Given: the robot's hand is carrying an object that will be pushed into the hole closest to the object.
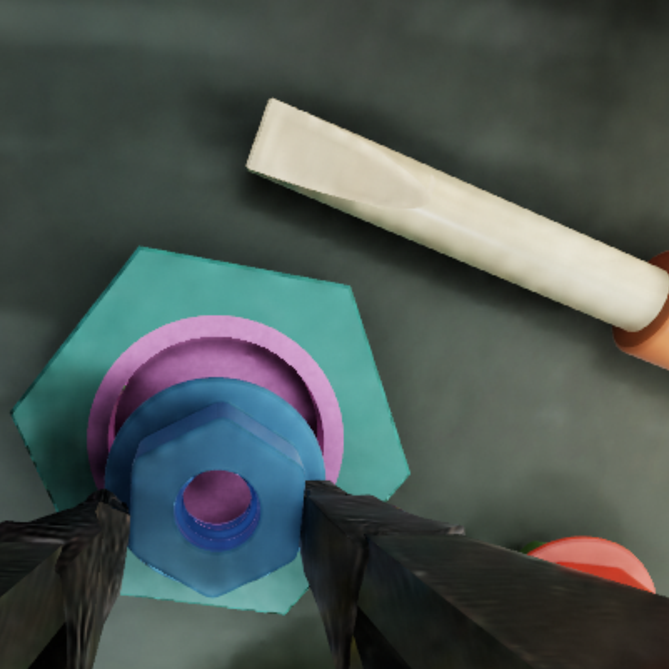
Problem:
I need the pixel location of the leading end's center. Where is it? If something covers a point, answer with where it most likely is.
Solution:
[216, 483]
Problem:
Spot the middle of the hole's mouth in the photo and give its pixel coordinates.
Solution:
[217, 445]
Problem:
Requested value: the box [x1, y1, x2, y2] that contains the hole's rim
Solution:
[108, 337, 323, 545]
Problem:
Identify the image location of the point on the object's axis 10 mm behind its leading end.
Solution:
[217, 504]
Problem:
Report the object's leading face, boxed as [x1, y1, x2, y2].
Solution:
[105, 375, 324, 583]
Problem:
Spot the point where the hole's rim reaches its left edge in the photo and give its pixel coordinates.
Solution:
[108, 447]
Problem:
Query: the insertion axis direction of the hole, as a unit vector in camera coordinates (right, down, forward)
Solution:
[-0.09, -0.25, 0.96]
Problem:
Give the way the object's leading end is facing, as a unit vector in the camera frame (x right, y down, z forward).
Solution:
[-0.09, -0.27, 0.96]
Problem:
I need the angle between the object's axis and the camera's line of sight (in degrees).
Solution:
18
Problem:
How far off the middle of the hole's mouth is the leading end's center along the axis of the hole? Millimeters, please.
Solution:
Can't tell exactly from nearly end-on: about 1 to 14 mm. A look from the side would settle it.
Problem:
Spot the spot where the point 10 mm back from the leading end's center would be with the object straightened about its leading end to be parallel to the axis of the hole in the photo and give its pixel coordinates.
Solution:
[217, 503]
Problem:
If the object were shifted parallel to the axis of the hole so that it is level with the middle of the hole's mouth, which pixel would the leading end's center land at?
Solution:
[216, 471]
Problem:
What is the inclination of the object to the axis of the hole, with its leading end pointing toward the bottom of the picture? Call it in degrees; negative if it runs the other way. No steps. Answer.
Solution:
-1
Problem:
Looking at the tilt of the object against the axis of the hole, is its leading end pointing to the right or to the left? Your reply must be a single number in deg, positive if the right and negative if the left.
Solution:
0
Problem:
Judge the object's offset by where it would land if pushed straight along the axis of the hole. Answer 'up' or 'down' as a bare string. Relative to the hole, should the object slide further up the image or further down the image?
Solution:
up
